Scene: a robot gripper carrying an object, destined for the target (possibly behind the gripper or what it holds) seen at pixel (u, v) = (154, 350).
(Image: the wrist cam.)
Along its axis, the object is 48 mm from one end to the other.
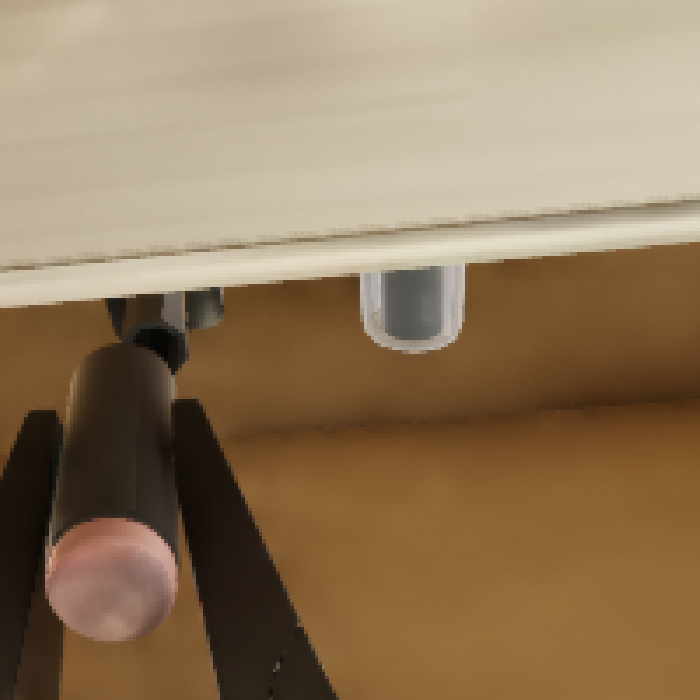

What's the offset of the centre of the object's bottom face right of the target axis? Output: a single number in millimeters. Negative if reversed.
-5.1

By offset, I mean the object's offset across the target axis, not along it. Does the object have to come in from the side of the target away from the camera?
No

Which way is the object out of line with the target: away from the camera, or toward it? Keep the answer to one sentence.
It is out of line toward the camera.

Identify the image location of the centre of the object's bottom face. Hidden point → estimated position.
x=123, y=389

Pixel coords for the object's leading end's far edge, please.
x=121, y=434

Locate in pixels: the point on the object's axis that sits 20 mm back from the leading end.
x=119, y=459

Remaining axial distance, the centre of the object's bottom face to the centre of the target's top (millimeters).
25.1 mm

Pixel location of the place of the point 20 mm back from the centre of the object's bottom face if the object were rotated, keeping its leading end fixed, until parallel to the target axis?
x=117, y=457

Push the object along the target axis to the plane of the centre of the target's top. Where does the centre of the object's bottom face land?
x=129, y=325
